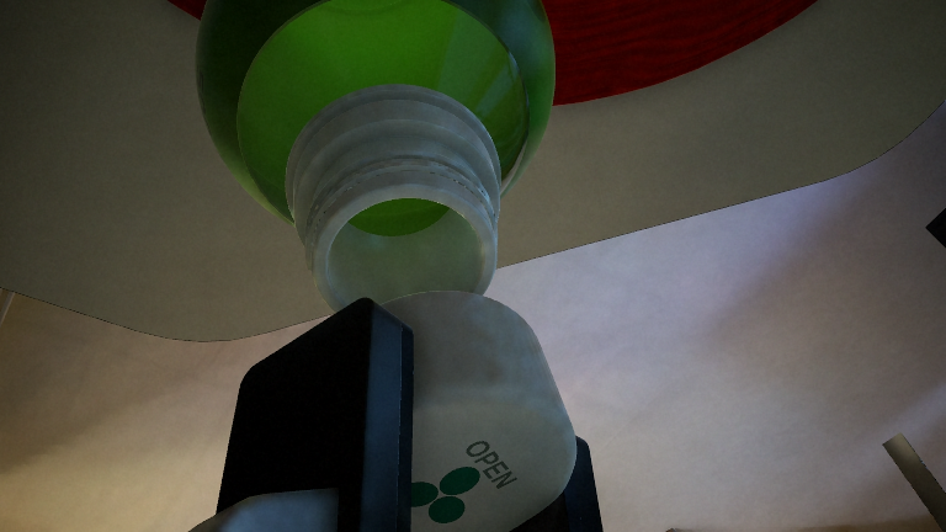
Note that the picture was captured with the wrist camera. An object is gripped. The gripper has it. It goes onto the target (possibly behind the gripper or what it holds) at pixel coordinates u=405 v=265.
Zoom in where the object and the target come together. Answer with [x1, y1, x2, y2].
[210, 102, 640, 532]
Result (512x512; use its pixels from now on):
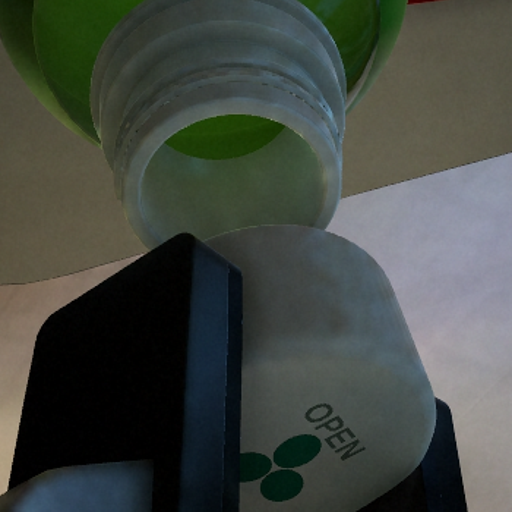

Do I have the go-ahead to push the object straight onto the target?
No. Tilt the object's rear end 4 degrees to the left, pivoting on its leading end. Move the object 0.7 mm to the left and 9.0 mm nearer to the camera. Then push it straight on.

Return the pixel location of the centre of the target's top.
(233, 194)

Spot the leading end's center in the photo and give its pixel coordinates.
(258, 327)

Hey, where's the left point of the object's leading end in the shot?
(120, 356)

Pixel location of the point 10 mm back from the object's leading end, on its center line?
(276, 397)

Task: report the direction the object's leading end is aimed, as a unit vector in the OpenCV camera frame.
[-0.21, -0.60, 0.77]

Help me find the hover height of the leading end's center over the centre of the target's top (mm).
12.4

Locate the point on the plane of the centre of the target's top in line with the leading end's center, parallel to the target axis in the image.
(247, 254)
